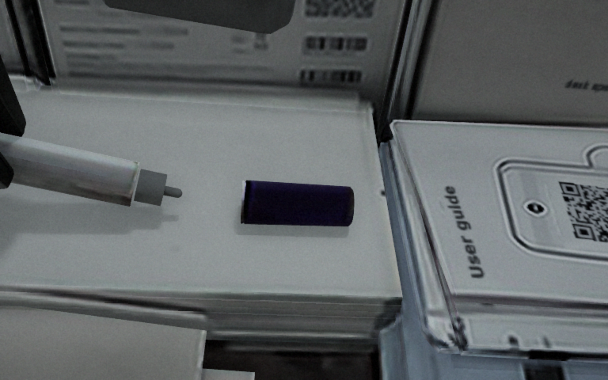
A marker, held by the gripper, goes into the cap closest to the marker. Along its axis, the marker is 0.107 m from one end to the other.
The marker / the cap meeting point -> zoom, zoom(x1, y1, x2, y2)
zoom(70, 60, 320, 310)
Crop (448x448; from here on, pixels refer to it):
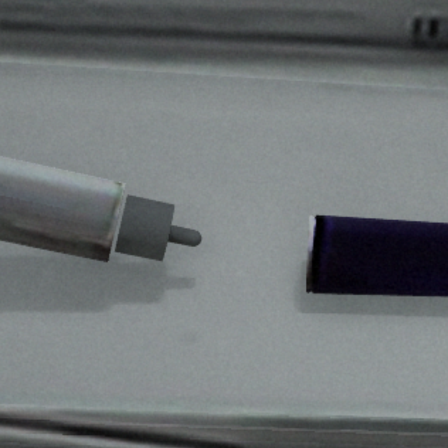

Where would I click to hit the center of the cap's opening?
(308, 253)

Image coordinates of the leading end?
(201, 240)

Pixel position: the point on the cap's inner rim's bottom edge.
(306, 286)

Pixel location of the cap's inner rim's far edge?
(309, 253)

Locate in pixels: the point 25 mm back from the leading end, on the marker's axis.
(40, 206)

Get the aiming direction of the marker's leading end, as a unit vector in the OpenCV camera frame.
[0.94, 0.21, 0.26]

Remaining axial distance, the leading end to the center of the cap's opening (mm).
17.1 mm

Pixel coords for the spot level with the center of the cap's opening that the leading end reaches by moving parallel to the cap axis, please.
(308, 244)

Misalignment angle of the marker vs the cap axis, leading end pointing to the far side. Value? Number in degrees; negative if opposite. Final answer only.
11

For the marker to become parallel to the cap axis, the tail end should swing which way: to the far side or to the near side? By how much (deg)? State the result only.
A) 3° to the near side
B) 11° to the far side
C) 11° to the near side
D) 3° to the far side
B

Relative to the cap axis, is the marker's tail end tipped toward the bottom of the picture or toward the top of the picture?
Up

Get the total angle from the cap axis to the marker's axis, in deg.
15°
